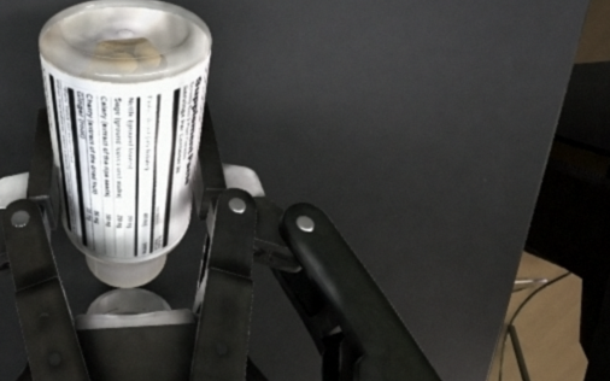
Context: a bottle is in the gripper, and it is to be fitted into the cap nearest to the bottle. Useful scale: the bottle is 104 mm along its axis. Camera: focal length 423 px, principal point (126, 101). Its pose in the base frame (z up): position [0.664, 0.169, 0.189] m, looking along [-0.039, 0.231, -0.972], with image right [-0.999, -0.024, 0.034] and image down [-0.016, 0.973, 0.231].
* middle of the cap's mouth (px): (129, 316)
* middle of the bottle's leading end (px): (126, 250)
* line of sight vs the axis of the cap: 50 degrees
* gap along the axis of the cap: 36 mm
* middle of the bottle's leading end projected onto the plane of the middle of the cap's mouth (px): (126, 321)
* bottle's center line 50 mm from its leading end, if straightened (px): (125, 139)

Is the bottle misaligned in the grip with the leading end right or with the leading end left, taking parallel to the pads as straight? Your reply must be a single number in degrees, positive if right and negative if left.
-1

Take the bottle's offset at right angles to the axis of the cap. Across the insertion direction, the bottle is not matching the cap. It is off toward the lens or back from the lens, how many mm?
Toward the lens, 3 mm.

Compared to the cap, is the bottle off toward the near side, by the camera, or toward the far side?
Toward the near side, 3 mm.

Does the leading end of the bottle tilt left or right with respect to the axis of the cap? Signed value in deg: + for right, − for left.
0

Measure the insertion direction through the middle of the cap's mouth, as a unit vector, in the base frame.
[-0.03, 1.00, 0.00]

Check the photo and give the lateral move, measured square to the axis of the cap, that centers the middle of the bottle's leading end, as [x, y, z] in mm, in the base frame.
[-1.7, -0.1, -3.1]

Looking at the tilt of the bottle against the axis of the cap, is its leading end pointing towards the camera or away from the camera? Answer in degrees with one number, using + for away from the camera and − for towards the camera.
+21

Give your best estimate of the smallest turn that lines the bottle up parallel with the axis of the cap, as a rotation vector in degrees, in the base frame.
[21, 1, -1]
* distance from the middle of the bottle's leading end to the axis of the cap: 4 mm
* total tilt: 21 degrees
